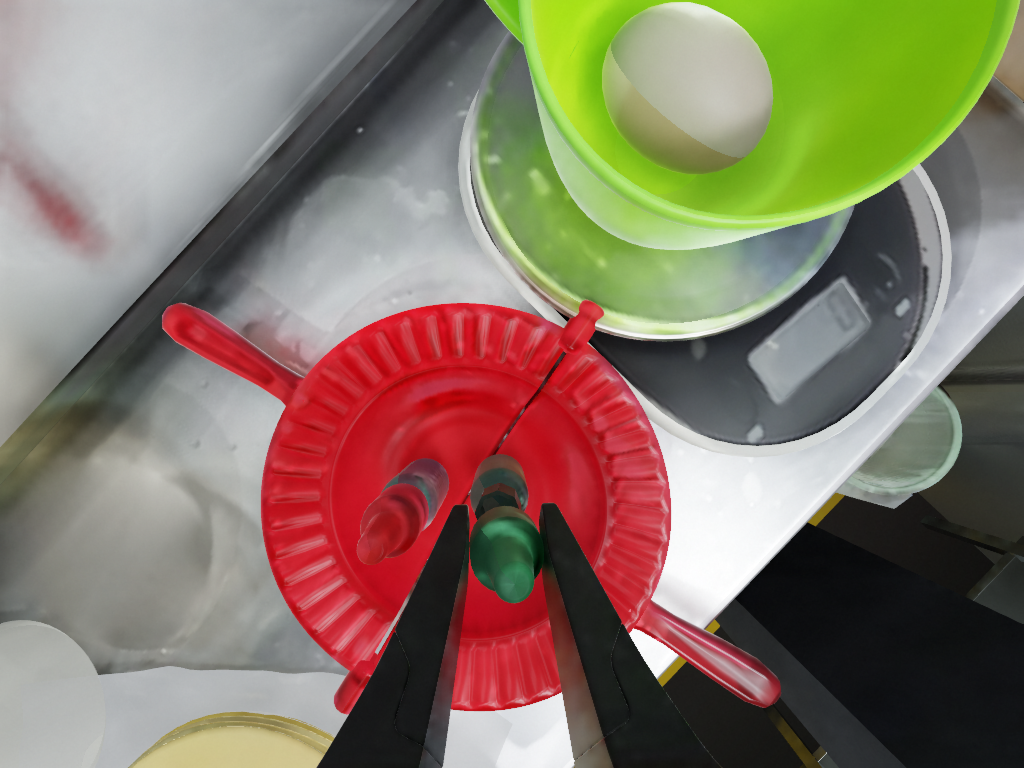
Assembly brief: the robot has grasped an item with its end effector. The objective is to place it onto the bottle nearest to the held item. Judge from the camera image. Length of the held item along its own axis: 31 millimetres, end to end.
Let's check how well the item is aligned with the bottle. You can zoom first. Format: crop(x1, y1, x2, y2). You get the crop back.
crop(410, 410, 620, 620)
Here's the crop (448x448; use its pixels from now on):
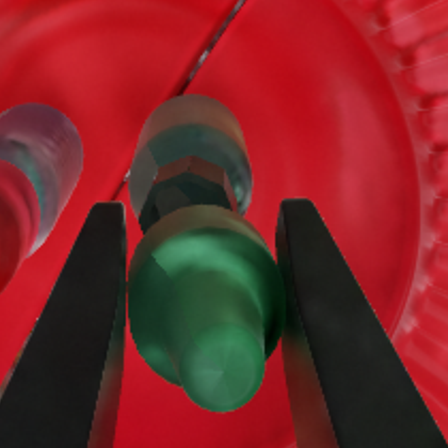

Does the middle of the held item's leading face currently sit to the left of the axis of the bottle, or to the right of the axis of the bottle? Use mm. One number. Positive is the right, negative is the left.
3.2

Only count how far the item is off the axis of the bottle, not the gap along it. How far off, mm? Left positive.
-3.2 mm

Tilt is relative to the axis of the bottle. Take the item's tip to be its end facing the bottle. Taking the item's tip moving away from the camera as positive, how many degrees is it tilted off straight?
5°

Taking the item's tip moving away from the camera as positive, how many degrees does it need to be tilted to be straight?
-5°

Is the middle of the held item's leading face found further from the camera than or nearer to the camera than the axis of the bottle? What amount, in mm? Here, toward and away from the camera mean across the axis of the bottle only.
1.3 mm further

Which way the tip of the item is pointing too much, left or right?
It points too much to the left.
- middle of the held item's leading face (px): [200, 276]
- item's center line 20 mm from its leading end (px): [205, 329]
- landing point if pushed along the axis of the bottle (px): [205, 231]
